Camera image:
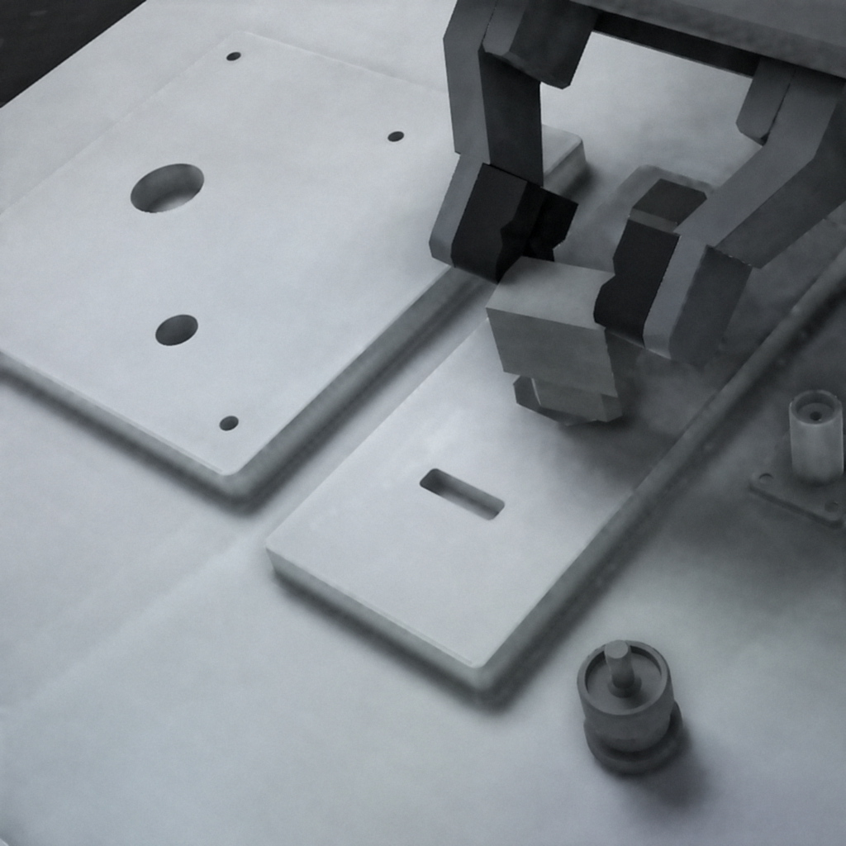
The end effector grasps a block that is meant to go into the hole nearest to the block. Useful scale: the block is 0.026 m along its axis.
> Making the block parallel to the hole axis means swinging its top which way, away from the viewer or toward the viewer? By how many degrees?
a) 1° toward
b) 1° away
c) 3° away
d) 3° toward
c
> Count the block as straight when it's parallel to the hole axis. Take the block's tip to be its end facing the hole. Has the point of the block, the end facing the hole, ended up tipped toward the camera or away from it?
Away from it
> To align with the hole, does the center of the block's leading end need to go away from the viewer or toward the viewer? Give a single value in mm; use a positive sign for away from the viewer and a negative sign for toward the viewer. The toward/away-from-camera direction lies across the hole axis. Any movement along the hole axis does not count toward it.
+5.9
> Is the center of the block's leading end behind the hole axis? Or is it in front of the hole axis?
in front
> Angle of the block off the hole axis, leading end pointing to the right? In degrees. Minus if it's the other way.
+1
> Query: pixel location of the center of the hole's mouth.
(558, 395)
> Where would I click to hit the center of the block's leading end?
(582, 397)
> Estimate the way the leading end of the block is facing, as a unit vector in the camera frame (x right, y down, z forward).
[0.23, 0.63, 0.74]
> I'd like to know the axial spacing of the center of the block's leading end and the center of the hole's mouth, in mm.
4.4
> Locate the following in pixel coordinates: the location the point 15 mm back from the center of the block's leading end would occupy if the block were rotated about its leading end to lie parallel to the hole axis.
(570, 335)
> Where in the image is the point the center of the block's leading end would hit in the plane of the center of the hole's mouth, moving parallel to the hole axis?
(586, 414)
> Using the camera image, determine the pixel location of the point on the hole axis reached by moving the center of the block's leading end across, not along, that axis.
(555, 378)
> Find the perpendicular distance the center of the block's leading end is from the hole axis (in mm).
7.2
